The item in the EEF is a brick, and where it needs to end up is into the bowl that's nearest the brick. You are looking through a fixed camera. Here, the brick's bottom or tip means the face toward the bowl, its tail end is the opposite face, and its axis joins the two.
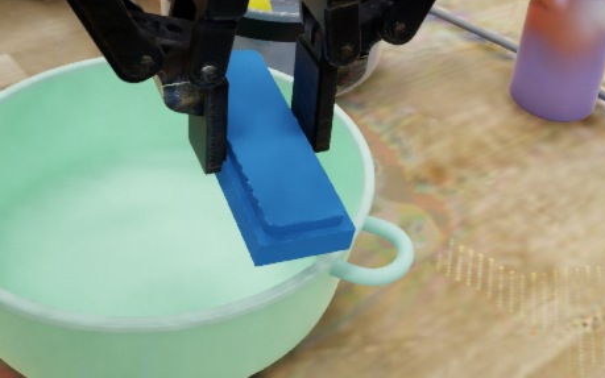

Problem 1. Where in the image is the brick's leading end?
(255, 158)

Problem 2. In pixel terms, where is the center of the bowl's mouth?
(165, 162)

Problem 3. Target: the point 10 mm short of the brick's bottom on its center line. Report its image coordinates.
(260, 136)

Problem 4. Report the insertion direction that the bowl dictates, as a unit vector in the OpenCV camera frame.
[-0.19, 0.84, 0.51]

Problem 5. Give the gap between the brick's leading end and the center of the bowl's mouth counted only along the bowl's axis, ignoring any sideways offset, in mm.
20.2 mm

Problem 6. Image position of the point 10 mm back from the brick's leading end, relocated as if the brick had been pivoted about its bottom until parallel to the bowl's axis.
(257, 135)

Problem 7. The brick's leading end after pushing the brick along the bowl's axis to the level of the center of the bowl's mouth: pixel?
(252, 202)

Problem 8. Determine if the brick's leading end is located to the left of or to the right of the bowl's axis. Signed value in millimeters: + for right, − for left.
30.8

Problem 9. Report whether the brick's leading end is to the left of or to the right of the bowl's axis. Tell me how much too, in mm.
right, 30.8 mm

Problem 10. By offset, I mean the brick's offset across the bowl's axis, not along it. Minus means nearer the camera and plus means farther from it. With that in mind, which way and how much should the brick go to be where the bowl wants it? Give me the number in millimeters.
+22.9 mm

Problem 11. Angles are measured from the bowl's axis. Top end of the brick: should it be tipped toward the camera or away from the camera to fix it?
away

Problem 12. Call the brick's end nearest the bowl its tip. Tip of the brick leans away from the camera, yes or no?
Yes

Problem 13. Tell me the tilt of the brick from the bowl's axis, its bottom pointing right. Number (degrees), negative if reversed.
-6.8

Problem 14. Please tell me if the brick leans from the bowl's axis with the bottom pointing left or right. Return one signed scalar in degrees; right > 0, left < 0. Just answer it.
-6.8
